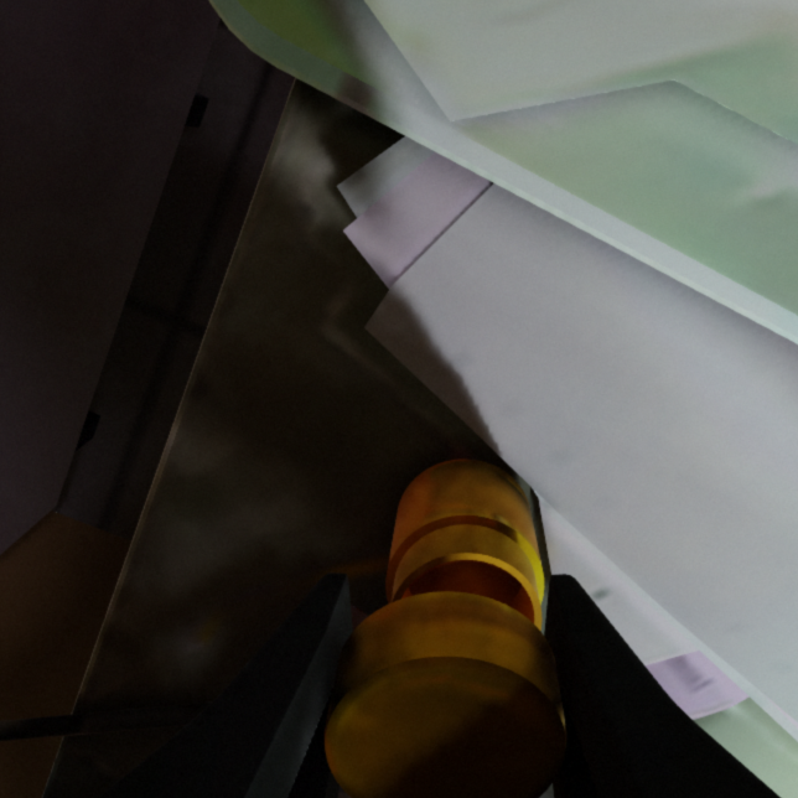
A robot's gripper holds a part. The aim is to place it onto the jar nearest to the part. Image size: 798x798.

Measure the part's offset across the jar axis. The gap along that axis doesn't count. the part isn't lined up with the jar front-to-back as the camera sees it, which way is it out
forward, toward the camera

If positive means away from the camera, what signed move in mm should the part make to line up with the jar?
+6.4 mm

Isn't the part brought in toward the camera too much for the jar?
Yes

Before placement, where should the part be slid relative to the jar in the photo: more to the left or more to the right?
It should be slid more to the right.

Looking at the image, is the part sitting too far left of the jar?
Yes

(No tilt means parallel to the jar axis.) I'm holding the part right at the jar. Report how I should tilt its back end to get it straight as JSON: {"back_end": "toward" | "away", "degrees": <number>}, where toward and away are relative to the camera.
{"back_end": "toward", "degrees": 6.9}

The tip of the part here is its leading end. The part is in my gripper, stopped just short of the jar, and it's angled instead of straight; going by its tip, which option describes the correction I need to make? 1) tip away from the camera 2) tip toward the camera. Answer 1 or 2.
1

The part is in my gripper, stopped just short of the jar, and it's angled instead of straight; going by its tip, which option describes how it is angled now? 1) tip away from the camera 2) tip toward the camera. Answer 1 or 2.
2
